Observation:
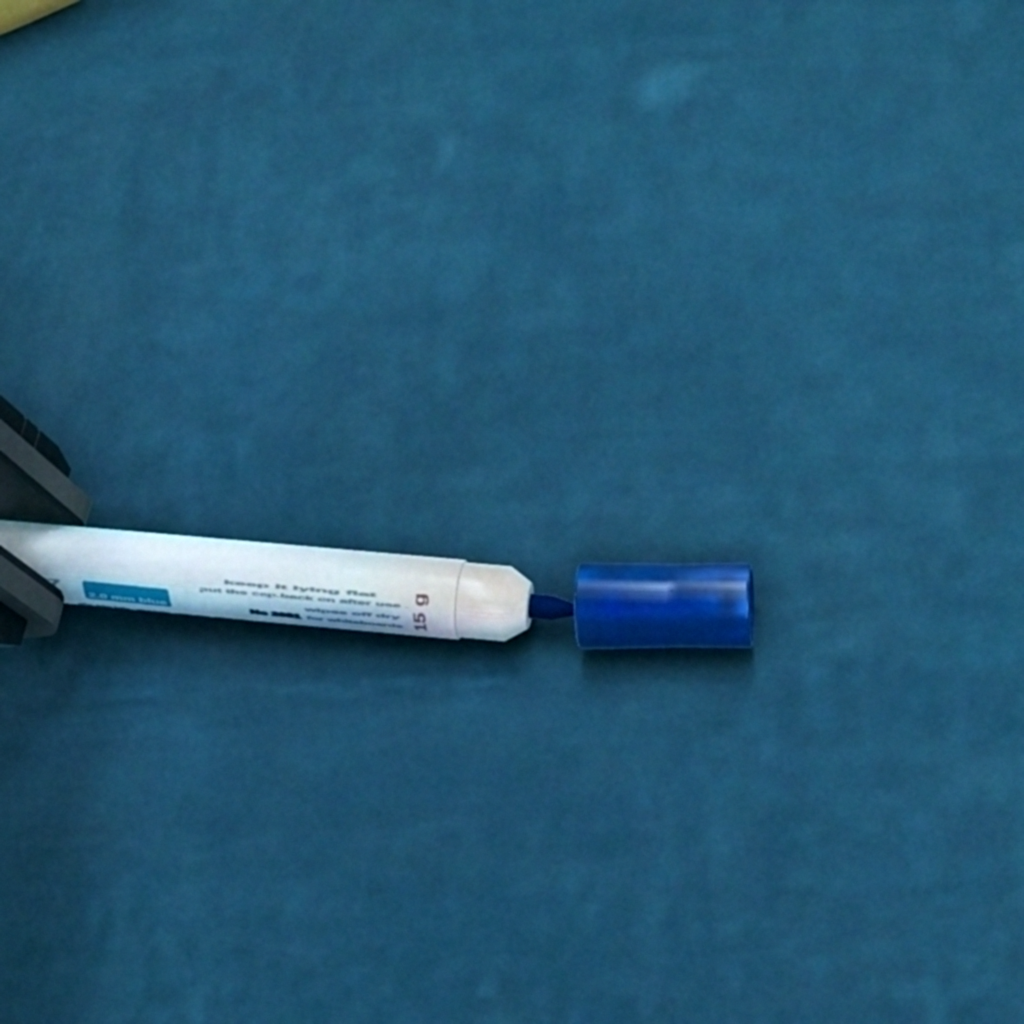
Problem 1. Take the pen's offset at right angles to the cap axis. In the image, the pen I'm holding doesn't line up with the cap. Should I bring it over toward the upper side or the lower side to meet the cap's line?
upper
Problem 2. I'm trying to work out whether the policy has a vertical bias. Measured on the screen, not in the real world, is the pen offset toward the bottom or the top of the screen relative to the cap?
Bottom
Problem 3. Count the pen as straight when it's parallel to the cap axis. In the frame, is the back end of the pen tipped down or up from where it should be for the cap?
up
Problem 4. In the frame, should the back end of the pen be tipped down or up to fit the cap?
down
